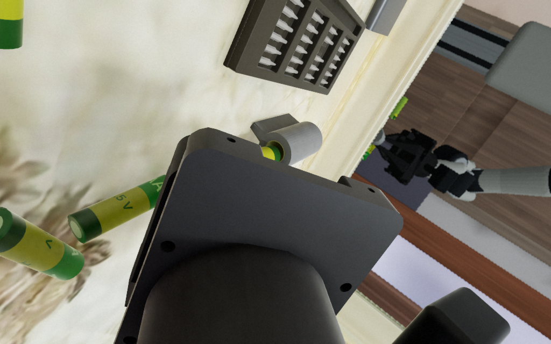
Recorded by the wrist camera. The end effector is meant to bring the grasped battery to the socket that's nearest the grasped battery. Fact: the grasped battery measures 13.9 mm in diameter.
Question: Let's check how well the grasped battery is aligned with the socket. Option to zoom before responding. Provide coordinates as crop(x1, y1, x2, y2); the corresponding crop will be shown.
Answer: crop(220, 90, 320, 190)
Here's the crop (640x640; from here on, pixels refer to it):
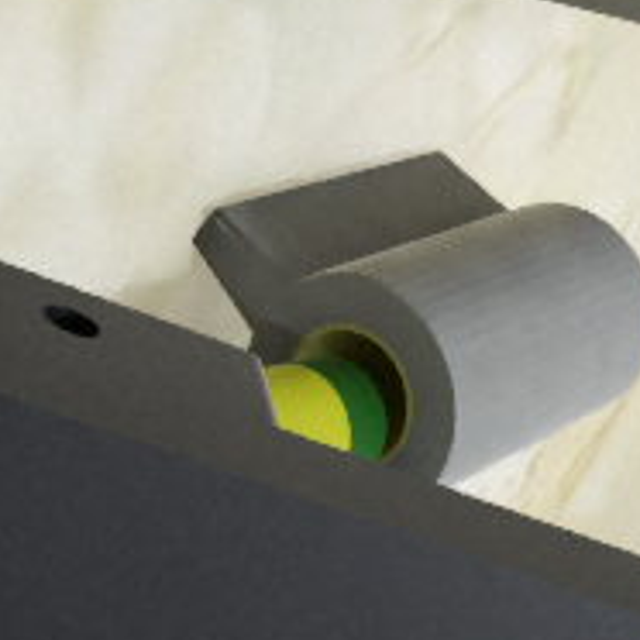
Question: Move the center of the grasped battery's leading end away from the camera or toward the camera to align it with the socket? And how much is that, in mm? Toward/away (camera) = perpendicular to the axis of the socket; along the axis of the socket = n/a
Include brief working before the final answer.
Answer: Leading end at (332, 419), socket at (347, 398)
Gap along the axis ≈ 0.9 mm
Pushed straight in, it lands at (337, 417)
Its miss has a component of 16.5 px away from the camera
Scale that way ≈ 7.6 px/mm
Offset = 16.5 / 7.6 = 2.2 mm
=> toward, 2.2 mm
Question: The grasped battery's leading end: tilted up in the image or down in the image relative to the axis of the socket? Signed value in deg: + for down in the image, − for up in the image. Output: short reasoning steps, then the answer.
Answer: Leading end at (332, 419)
10 mm back along its center line: (279, 434)
If it were straight, that would be at (280, 442)
The difference has a component of 7.9 px up in the image
At about 9.71 px/mm, that's 7.9 / 9.71 = 0.8 mm
Its back end leans asin(0.8 / 10) = 5° that way, so its leading end points down in the image
=> 5
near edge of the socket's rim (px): (400, 375)
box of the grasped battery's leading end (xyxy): [279, 354, 387, 484]
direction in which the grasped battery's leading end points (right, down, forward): [0.54, -0.19, 0.82]
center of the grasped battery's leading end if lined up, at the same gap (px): (342, 400)
